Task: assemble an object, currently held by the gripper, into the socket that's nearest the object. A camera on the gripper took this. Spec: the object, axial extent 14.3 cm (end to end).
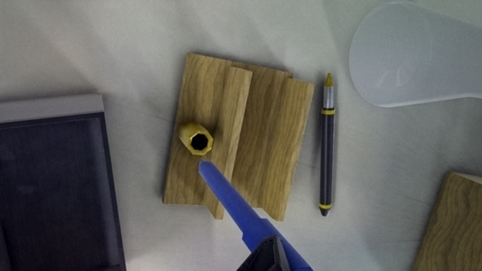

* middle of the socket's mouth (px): (200, 142)
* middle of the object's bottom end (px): (201, 162)
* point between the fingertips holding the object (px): (286, 251)
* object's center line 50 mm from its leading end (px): (223, 190)
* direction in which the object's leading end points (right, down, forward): [-0.33, -0.24, 0.91]
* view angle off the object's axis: 23°
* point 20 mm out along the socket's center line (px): (208, 151)
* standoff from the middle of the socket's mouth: 9 mm
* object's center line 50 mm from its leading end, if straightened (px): (225, 191)
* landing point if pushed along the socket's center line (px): (197, 157)
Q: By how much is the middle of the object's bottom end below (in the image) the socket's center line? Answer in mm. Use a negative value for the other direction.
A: 10
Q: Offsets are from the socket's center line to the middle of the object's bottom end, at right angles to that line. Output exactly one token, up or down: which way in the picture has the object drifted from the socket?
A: down
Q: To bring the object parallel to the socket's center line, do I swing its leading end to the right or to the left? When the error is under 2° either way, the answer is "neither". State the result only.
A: neither
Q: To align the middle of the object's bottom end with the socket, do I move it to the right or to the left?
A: right
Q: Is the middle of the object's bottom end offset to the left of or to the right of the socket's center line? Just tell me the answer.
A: left
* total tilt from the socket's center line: 1°
